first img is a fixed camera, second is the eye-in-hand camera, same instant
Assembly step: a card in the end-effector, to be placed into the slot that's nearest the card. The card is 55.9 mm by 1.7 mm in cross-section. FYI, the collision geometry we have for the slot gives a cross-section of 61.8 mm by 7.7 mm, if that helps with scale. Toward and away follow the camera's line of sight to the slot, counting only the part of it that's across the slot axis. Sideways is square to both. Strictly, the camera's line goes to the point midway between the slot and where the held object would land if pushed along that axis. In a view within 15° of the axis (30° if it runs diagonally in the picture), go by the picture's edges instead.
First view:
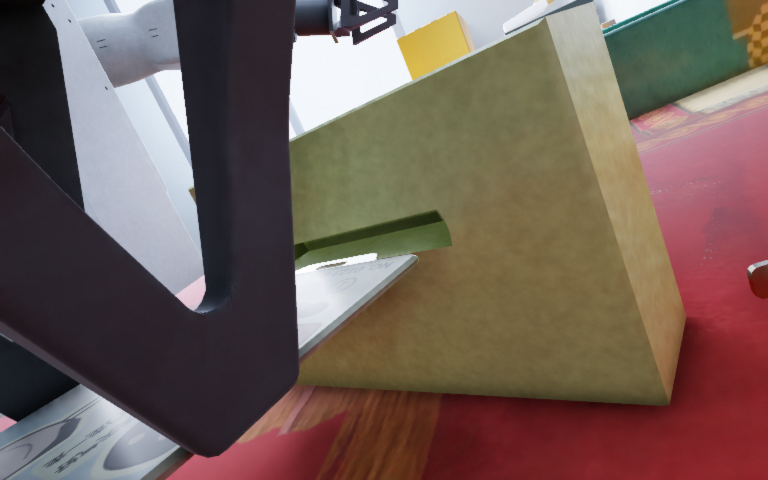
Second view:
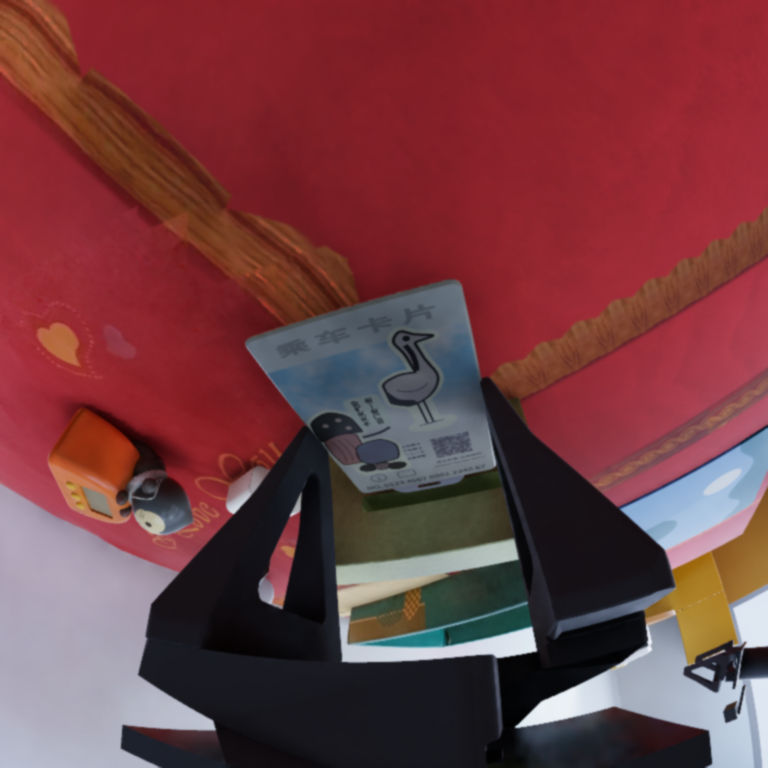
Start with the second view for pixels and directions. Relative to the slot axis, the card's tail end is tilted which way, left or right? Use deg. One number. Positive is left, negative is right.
1

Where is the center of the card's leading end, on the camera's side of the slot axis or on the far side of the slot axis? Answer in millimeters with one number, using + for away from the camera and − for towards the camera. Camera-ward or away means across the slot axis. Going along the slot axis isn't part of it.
2.4

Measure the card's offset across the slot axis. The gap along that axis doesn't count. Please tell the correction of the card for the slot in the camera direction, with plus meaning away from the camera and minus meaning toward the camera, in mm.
-2.4 mm

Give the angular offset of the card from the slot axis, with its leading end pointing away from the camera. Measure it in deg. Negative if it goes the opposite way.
2
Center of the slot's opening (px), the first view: [336, 250]
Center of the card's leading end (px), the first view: [341, 260]
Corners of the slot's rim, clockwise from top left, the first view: [253, 254], [440, 208], [454, 245], [266, 279]
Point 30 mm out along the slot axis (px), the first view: [236, 322]
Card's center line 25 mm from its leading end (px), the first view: [260, 315]
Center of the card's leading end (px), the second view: [431, 487]
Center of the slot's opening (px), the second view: [432, 492]
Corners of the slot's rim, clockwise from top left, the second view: [361, 497], [504, 469], [508, 485], [361, 512]
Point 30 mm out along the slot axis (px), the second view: [415, 455]
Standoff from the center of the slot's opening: 0.3 mm
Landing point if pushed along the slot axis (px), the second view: [431, 487]
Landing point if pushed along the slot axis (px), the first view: [341, 259]
